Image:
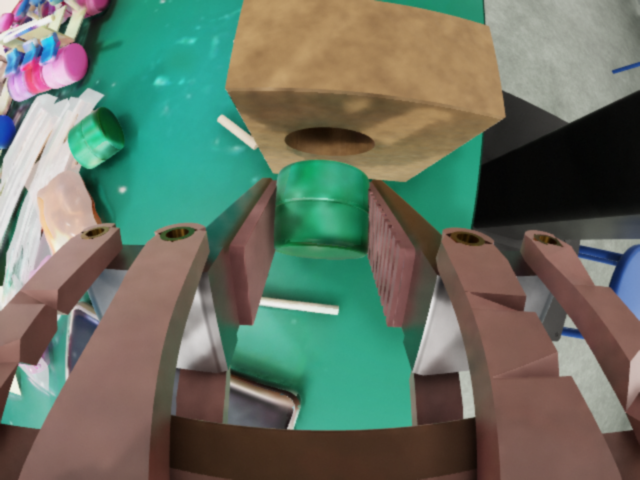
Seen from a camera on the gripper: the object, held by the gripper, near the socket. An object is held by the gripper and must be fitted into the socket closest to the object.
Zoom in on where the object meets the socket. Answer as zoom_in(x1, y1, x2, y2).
zoom_in(200, 50, 440, 290)
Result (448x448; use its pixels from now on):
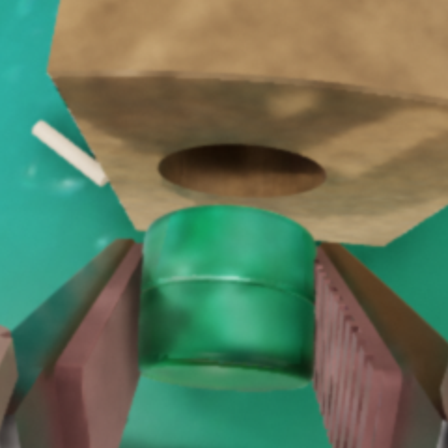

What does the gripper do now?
Tilt the object's tail end 10° away from the camera, pivoting on its leading end. Shift the object 2 mm right and 6 mm away from the camera. Then slide it straight in.

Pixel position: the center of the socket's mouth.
(242, 174)

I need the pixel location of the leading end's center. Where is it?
(230, 238)

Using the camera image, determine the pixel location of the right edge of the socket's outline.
(325, 180)

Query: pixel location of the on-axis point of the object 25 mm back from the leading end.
(221, 371)

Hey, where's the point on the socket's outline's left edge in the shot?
(158, 171)

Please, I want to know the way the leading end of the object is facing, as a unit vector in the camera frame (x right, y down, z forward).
[0.07, -0.98, 0.19]

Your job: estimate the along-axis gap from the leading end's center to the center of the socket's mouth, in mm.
14 mm

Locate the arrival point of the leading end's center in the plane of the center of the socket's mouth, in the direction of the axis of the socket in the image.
(234, 164)

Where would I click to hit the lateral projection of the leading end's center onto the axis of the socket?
(238, 244)
